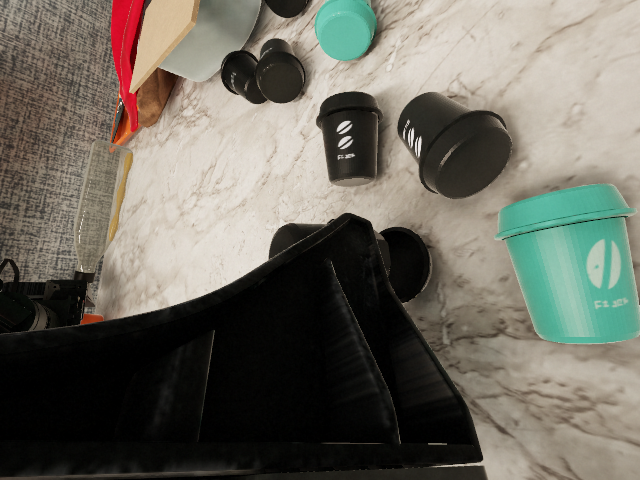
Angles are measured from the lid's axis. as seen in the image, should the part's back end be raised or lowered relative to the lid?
it should be raised.
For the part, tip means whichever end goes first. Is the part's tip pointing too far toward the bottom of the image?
No
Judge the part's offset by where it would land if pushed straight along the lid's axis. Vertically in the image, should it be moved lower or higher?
Higher
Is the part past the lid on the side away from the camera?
Yes
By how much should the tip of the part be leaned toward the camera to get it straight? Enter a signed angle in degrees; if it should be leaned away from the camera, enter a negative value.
-7.9°
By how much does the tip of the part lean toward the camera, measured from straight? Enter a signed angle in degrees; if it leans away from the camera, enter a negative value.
7.9°
